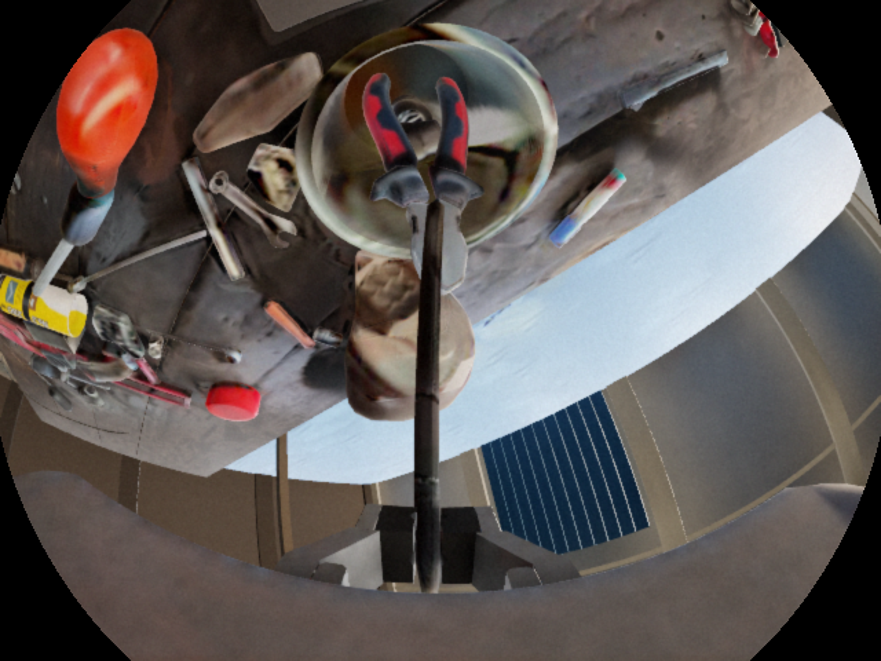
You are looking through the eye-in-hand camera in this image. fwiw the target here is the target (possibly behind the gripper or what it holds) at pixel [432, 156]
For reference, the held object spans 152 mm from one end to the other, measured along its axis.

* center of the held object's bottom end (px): [435, 208]
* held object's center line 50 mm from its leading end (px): [432, 310]
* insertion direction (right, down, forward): [-0.19, -0.80, 0.57]
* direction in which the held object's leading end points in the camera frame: [0.01, -0.92, 0.40]
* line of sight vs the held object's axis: 44.2°
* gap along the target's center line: 4.0 mm
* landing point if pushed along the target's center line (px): [434, 203]
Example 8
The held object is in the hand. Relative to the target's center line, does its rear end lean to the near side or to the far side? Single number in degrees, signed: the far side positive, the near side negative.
8.5
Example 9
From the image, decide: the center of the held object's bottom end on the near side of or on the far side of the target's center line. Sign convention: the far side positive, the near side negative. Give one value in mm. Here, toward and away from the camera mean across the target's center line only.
21.8
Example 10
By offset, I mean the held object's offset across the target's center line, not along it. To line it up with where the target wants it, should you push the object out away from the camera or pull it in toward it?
Pull in
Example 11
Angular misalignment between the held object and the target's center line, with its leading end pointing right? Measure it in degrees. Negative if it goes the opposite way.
14.7
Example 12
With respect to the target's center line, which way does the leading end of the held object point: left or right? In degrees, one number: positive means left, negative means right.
-14.7
